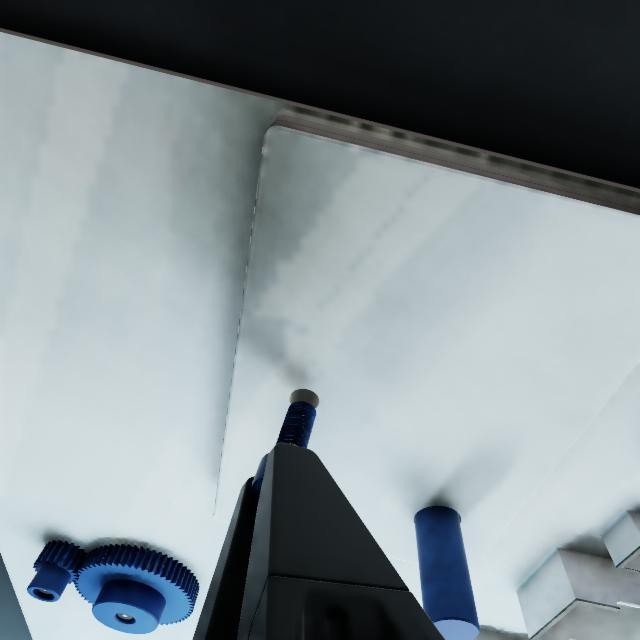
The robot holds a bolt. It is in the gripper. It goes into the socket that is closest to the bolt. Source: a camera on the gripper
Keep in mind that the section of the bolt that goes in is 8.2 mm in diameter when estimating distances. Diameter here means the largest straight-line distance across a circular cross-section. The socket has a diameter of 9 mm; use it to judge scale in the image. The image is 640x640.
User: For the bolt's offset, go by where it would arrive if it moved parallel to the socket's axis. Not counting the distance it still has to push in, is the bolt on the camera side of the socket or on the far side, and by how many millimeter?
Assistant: On the camera side, 2 mm.
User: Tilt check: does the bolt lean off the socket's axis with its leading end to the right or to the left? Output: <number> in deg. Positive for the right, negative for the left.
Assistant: 6
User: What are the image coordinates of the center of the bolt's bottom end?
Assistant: [302, 410]
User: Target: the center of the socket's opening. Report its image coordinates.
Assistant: [304, 400]
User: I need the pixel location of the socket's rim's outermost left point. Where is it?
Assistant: [289, 397]
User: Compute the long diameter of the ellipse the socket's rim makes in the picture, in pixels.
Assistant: 30
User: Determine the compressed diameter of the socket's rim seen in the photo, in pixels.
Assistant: 21
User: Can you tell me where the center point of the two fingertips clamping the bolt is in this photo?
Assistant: [279, 469]
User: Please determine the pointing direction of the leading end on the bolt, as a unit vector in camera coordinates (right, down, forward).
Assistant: [0.19, -0.52, 0.83]
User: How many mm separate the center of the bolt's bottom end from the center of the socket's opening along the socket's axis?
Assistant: 7 mm
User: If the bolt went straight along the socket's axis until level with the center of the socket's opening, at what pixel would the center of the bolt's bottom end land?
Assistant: [305, 394]
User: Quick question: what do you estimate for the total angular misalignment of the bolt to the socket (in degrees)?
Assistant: 6
